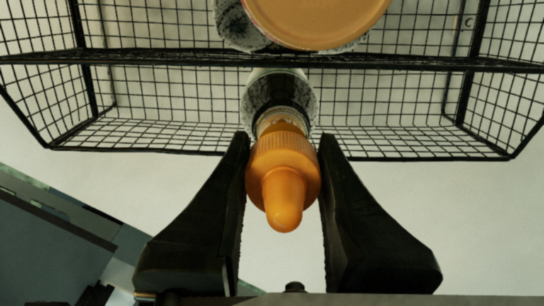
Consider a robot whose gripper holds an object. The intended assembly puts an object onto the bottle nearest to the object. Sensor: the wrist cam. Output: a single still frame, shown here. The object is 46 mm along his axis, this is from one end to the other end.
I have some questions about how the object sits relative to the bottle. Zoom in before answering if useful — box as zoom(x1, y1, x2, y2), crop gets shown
zoom(210, 80, 370, 240)
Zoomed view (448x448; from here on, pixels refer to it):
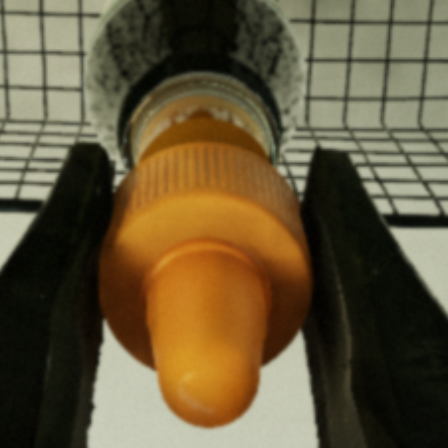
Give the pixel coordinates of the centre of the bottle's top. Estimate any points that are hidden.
[204, 184]
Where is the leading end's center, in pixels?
[203, 236]
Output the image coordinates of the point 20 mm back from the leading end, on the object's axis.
[206, 296]
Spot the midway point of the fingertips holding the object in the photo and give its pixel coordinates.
[205, 188]
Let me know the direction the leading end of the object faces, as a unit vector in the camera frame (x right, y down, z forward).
[0.01, -0.38, 0.93]
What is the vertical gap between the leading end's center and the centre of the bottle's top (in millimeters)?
27
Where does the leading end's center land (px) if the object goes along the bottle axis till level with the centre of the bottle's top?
[198, 176]
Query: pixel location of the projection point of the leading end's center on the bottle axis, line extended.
[209, 245]
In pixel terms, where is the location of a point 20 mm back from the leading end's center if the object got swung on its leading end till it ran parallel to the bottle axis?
[208, 295]
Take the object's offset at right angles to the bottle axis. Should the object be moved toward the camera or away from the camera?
away from the camera
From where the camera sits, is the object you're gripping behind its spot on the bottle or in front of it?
In front
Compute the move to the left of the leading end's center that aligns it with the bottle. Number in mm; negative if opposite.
-1
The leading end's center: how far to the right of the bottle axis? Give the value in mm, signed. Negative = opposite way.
-1
